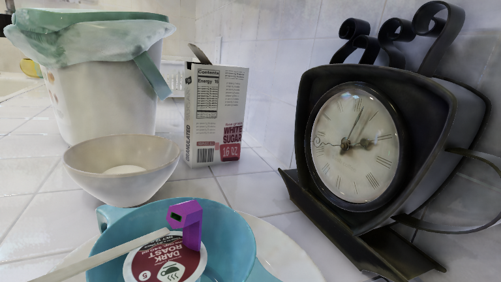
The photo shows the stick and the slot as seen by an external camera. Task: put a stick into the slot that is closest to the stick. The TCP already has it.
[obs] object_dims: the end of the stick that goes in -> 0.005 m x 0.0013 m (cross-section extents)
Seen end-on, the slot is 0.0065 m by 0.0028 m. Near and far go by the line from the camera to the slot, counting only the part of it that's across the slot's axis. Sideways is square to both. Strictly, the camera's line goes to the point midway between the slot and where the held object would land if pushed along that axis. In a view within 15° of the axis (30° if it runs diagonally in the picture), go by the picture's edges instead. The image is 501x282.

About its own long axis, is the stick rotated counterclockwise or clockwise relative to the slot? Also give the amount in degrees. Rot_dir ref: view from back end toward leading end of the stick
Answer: Hard to tell from this view: probably between 38° clockwise and 5° clockwise. I'd look again from closer, or from another side.
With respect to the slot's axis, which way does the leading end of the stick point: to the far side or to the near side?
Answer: near side
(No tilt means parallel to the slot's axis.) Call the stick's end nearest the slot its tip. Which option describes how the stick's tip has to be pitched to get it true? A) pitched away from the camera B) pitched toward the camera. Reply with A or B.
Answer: A
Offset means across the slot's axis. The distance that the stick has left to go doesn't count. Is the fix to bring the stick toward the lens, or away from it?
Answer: Toward the lens, 7.7 mm.
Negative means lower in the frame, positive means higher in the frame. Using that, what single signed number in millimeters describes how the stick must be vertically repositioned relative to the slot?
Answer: +5.4 mm
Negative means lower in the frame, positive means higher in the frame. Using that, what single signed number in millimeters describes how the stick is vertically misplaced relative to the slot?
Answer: -5.4 mm
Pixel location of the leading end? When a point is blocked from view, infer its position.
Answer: (168, 230)
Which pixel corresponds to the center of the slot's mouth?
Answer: (176, 216)
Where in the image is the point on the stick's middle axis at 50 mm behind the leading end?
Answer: (70, 269)
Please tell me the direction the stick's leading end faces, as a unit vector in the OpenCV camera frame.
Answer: [0.43, 0.04, 0.90]
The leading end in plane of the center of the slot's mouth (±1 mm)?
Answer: yes
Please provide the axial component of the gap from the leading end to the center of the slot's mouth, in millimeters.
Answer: 0.5 mm
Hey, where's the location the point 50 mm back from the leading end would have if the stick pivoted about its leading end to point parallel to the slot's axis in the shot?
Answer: (77, 268)
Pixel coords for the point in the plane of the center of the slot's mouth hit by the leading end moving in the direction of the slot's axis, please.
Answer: (168, 230)
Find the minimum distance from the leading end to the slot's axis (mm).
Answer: 9.4 mm
